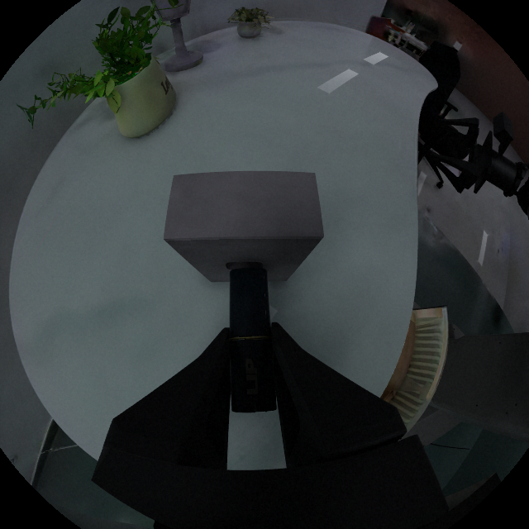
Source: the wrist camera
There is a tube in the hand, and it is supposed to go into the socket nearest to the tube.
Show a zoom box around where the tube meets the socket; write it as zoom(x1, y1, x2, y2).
zoom(160, 210, 350, 400)
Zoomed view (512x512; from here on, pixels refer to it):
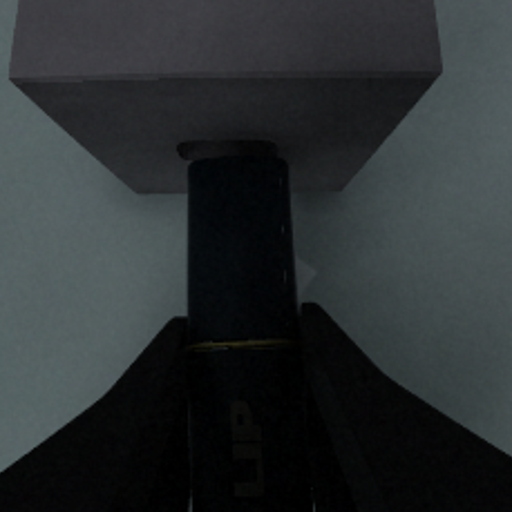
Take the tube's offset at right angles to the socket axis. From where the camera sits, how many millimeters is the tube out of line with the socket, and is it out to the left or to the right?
2.3 mm, to the right
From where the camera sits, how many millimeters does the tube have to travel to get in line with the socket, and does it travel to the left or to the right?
2.3 mm, to the left
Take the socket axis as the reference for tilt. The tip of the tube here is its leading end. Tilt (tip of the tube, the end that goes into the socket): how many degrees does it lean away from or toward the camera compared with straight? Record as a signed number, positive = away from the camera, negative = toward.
15°
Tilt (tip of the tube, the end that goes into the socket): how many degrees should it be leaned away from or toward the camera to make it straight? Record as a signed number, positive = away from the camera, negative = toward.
-15°
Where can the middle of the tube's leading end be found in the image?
(238, 175)
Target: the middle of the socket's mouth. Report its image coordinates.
(227, 151)
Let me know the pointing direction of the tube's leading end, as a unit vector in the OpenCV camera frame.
[-0.06, -0.87, 0.48]
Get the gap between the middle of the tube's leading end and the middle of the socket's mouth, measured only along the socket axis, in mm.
6.4 mm
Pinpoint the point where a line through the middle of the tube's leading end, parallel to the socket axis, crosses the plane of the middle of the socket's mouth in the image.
(238, 145)
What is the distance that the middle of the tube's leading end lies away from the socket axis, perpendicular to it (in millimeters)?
5.2 mm
